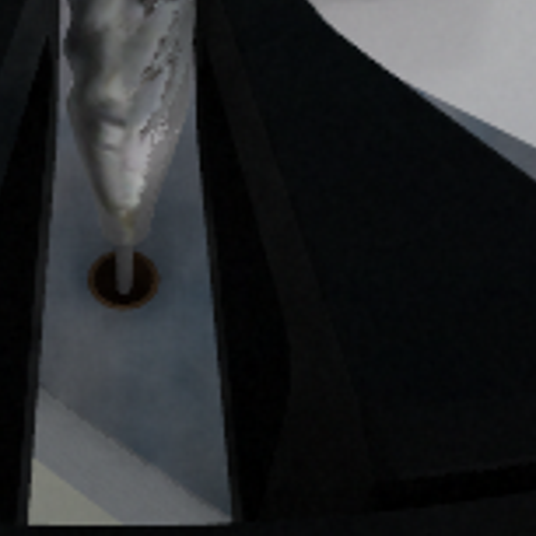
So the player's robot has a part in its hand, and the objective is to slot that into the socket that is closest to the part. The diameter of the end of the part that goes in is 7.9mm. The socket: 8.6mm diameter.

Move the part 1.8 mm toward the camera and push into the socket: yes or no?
No. That move goes the wrong way. Move the part 1.8 mm away from the camera. Then slide it straight in.
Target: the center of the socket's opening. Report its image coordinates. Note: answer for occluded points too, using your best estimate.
(123, 279)
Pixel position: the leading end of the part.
(124, 288)
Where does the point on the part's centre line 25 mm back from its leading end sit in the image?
(125, 198)
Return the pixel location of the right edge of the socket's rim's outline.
(153, 279)
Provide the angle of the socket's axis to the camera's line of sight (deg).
29°
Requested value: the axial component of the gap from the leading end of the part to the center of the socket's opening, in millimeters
0.7 mm
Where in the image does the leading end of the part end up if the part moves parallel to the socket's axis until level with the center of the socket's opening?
(124, 290)
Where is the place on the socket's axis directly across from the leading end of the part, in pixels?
(123, 277)
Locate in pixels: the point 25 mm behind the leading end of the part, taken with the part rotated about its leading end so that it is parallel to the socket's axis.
(124, 198)
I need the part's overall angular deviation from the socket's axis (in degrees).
0°
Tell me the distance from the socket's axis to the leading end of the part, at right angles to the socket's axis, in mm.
1.8 mm
